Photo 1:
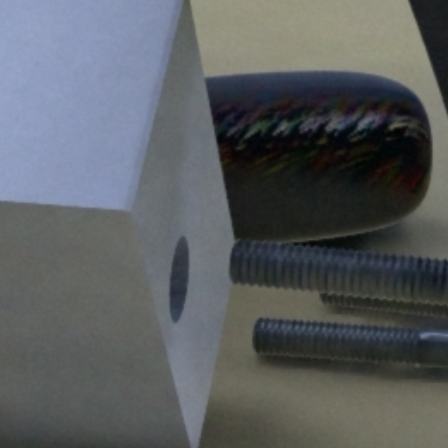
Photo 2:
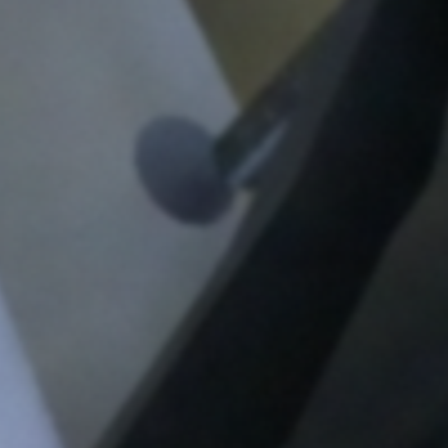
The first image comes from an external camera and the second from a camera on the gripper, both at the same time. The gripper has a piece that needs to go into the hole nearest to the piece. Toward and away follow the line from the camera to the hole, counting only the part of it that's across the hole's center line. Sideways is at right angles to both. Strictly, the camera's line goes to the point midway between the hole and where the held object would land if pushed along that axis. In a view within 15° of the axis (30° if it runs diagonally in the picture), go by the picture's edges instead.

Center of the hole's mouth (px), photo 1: [179, 279]
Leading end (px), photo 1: [232, 261]
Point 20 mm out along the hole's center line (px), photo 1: [367, 294]
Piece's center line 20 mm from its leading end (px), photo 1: [422, 280]
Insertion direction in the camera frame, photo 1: [-1.00, -0.08, 0.02]
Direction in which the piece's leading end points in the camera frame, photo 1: [-1.00, -0.10, 0.01]
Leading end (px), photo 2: [236, 164]
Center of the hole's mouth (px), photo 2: [185, 169]
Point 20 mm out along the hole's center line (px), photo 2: [326, 17]
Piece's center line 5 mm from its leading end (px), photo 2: [272, 125]
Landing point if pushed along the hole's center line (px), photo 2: [195, 208]
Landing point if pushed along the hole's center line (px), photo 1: [177, 257]

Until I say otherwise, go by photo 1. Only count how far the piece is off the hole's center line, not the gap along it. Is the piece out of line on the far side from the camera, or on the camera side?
On the camera side, 2.3 mm.

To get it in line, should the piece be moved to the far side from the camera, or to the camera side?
To the far side from the camera, 2.3 mm.

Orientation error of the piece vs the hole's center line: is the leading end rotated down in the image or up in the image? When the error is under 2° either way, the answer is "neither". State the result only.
neither

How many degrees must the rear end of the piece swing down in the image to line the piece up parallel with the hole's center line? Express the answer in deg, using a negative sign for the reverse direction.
-1

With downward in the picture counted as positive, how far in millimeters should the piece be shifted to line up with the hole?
+2.3 mm

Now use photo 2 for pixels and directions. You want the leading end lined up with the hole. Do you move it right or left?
Left

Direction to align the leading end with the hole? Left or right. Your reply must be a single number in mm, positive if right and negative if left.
-2.6
